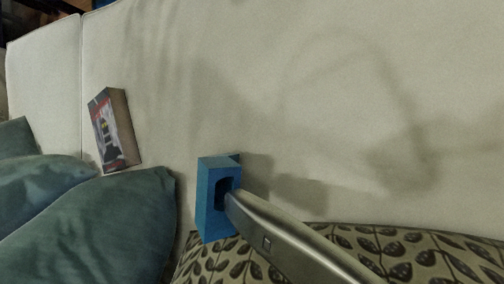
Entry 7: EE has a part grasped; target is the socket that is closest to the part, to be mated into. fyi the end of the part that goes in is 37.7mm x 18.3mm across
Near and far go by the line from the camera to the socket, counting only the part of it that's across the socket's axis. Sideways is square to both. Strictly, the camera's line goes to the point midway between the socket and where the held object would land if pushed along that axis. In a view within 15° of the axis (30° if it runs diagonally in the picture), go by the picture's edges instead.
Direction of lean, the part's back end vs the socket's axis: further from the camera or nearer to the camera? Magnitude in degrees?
9.9° further

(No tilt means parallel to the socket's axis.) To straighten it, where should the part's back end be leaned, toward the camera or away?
It should be leaned toward the camera.

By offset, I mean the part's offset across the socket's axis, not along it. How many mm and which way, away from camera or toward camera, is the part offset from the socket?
5.0 mm away from the camera.

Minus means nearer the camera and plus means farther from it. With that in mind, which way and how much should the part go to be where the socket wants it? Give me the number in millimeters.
-5.0 mm

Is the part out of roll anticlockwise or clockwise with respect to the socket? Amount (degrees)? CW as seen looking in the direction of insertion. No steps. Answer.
1.6° anticlockwise

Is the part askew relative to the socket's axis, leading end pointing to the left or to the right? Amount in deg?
6.6° left

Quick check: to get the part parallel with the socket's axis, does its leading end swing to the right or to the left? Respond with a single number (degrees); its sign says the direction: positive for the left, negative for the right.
-6.6
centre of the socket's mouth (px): [224, 194]
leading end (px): [227, 198]
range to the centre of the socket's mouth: 20.1 cm
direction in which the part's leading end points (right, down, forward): [-0.66, -0.26, 0.70]
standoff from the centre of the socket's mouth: 2.4 mm
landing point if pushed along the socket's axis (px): [226, 197]
